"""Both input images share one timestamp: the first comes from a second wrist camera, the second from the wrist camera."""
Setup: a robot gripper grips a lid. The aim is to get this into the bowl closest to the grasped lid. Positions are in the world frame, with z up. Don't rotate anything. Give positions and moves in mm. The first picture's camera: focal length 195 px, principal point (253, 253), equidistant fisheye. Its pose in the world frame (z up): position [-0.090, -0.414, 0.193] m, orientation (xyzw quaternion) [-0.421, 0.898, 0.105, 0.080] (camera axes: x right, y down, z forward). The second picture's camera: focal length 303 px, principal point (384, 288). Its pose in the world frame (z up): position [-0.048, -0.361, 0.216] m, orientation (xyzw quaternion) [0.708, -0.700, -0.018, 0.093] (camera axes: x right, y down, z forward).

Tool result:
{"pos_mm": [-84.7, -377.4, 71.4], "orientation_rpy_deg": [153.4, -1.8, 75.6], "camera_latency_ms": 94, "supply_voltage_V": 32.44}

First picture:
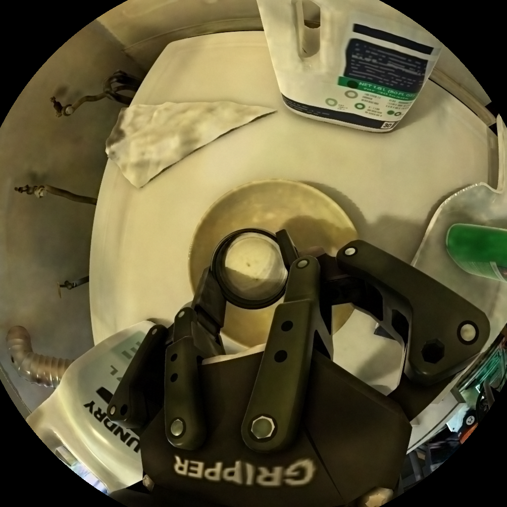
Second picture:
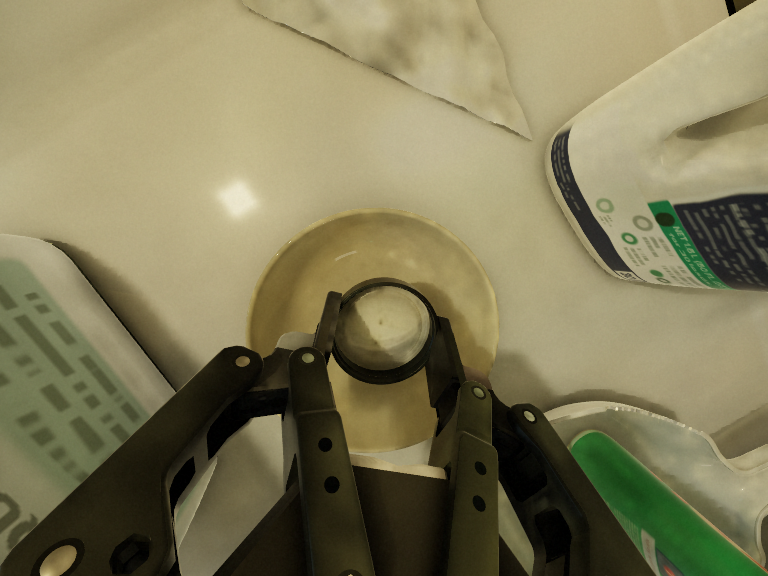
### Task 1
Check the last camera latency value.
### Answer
94 ms
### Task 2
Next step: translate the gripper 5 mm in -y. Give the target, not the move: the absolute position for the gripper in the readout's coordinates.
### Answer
[-84.7, -382.4, 71.4]
